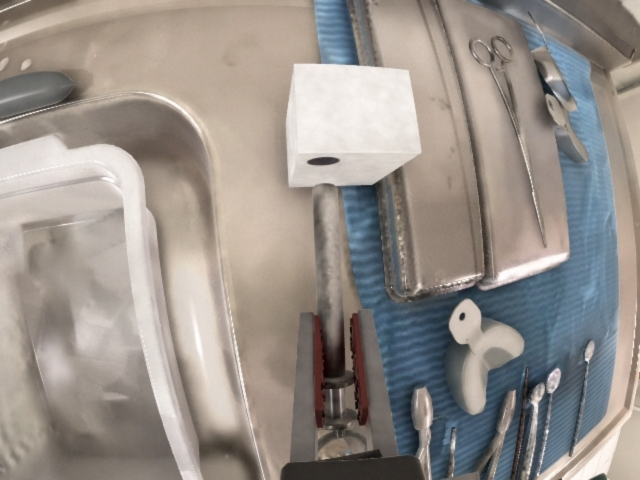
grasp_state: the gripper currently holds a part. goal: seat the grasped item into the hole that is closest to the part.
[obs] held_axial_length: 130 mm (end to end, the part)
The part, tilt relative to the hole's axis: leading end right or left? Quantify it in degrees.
0°
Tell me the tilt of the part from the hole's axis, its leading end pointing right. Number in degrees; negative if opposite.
0
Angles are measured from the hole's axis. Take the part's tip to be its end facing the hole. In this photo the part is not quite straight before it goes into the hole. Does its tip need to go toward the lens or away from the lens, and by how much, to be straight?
Toward the lens, 5°
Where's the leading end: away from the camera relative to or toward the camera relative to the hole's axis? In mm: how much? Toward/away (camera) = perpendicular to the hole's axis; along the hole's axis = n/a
8.2 mm away
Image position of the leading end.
[324, 185]
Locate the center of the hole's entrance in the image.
[323, 161]
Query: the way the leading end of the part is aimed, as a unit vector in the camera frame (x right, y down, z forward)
[-0.06, -0.99, 0.11]
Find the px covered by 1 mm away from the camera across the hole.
0.7
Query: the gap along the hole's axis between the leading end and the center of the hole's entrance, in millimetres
7.6
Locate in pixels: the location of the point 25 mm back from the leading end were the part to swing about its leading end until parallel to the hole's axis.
[328, 248]
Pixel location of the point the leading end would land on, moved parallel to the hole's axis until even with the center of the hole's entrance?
[323, 166]
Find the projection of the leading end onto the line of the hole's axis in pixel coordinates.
[324, 181]
